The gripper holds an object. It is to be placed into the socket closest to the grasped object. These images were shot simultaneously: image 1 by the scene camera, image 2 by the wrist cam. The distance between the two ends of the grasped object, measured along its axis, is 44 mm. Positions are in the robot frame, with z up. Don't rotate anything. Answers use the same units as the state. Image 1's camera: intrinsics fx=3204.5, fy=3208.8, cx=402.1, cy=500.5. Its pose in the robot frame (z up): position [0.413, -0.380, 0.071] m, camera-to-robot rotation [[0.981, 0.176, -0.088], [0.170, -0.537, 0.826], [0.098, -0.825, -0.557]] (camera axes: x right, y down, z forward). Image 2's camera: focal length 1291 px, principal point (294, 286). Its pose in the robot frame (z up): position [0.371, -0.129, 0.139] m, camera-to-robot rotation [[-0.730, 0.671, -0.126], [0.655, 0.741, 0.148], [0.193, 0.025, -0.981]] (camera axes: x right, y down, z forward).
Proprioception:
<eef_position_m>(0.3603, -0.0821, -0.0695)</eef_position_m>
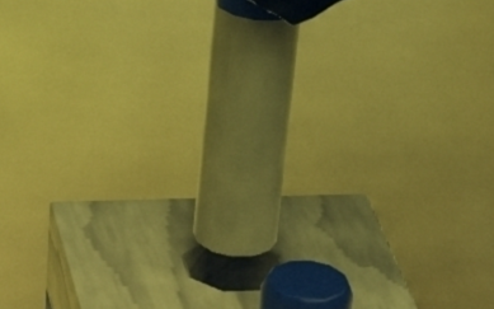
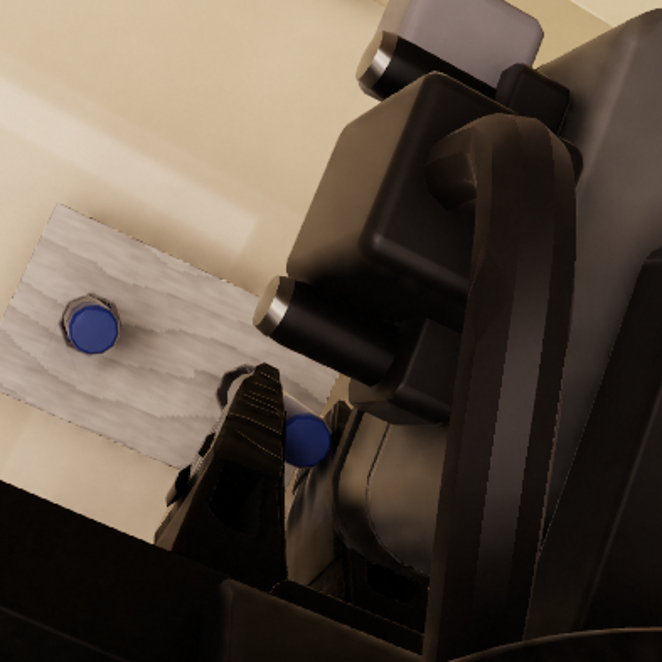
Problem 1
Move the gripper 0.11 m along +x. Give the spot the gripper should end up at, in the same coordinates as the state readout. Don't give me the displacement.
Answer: (0.4703, -0.0821, -0.0695)
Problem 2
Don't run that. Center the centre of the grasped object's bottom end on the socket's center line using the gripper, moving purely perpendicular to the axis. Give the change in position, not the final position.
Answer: (0.0003, -0.0003, 0.0000)
